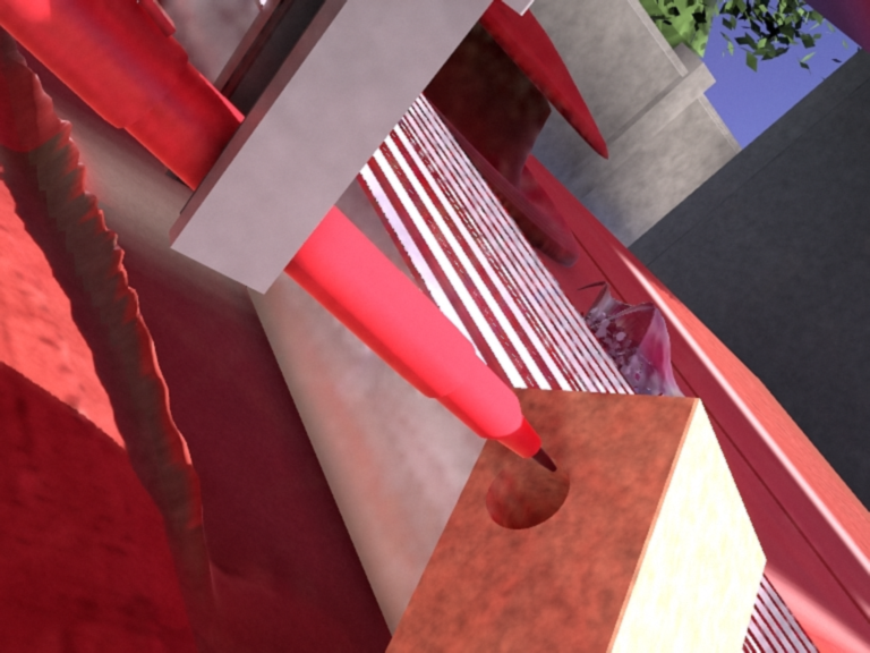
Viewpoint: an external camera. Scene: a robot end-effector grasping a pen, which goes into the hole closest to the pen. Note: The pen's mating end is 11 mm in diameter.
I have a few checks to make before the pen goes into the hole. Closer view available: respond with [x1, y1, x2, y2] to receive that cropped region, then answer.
[410, 320, 680, 590]
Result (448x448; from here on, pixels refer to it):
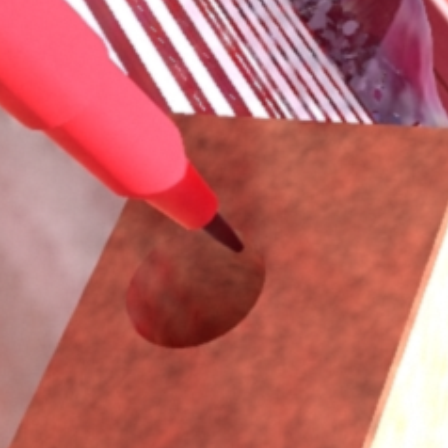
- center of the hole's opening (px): (194, 285)
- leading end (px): (241, 250)
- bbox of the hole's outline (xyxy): [126, 226, 264, 347]
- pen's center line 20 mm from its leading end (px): (131, 146)
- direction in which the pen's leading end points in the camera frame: [0.59, 0.57, 0.57]
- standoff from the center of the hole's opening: 1.2 mm
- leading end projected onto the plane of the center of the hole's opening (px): (245, 257)
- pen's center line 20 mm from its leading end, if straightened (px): (169, 124)
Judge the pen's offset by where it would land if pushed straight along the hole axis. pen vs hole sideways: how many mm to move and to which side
6.0 mm, left
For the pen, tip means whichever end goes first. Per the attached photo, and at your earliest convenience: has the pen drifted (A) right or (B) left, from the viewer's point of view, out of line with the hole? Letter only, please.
A
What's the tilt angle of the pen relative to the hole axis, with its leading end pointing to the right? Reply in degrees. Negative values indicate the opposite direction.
12
